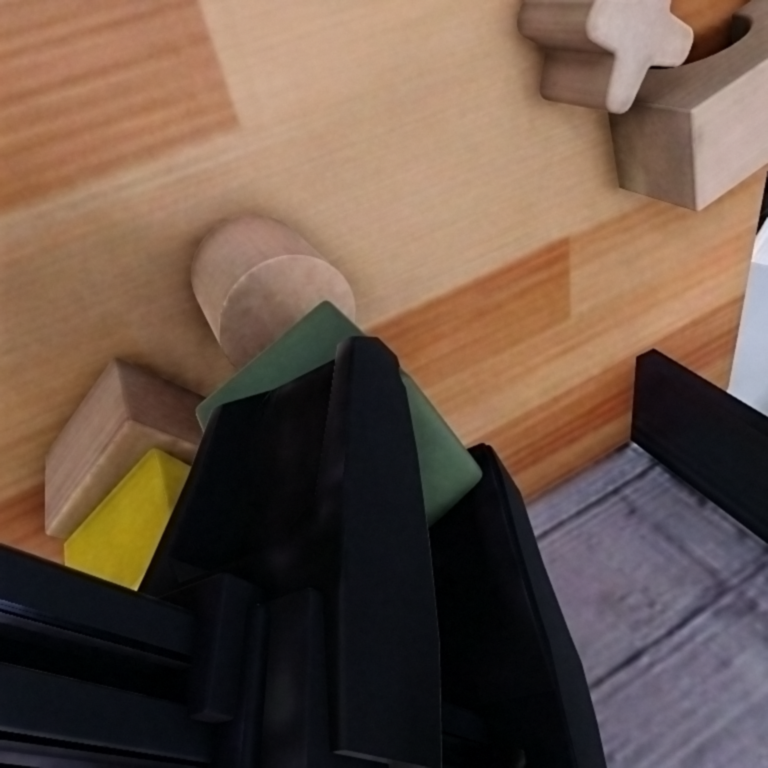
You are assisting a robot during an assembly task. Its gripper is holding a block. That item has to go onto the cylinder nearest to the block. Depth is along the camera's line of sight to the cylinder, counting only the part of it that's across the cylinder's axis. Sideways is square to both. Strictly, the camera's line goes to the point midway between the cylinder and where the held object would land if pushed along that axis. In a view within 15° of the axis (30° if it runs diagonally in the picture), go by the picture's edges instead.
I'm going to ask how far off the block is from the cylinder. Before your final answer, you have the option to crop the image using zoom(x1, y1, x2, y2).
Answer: zoom(180, 220, 510, 550)
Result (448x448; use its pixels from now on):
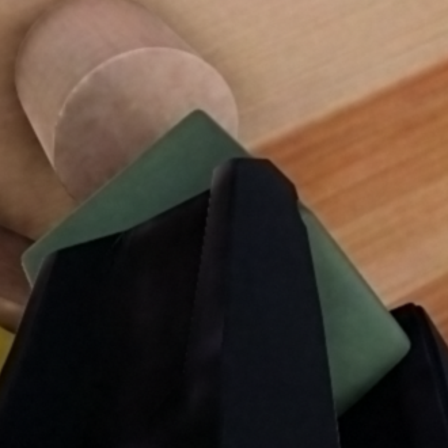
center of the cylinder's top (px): (151, 141)
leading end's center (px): (172, 244)
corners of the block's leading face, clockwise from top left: (14, 256), (200, 100), (304, 234), (147, 368)
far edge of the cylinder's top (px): (197, 206)
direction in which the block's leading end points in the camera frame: [-0.43, -0.47, 0.77]
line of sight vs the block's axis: 37°
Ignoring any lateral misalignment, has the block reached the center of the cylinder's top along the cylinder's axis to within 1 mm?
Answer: no
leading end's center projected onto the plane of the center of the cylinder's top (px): (123, 172)
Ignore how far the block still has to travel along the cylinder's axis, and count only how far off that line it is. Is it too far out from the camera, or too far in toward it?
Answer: Too far out from the camera, 2 mm.
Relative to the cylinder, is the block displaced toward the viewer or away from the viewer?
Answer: Away from the viewer
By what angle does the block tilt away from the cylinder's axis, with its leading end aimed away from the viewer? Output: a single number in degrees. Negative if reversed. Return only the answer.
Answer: 1
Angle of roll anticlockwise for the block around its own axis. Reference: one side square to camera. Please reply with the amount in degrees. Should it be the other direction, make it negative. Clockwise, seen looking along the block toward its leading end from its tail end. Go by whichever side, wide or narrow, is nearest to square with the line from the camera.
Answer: 8
